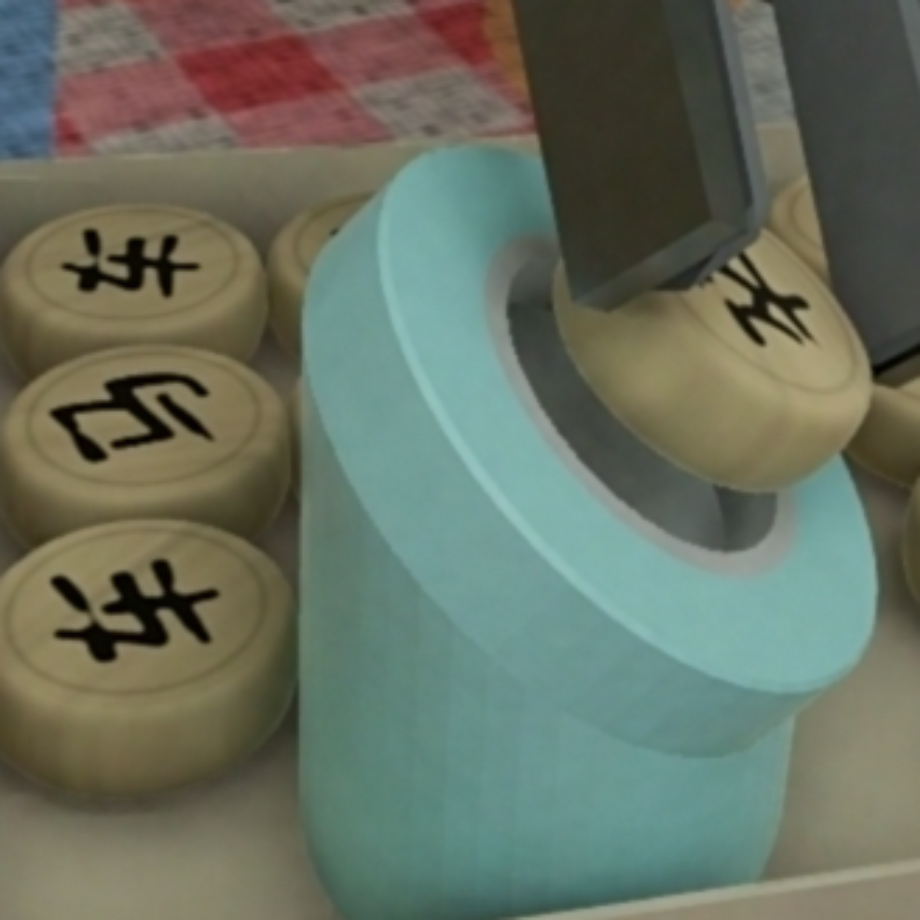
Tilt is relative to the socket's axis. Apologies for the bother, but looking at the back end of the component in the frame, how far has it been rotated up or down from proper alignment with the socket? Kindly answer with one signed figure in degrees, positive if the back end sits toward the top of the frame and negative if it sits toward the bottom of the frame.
+6°
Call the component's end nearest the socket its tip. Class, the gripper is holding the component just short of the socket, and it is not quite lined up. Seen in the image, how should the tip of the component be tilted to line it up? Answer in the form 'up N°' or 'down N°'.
up 6°
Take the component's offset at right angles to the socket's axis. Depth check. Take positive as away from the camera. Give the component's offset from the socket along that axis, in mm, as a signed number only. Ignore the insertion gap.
+3
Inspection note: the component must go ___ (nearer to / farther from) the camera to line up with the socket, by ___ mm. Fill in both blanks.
Nearer to, 3 mm
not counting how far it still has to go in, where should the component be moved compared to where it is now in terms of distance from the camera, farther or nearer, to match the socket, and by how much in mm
nearer, 3 mm
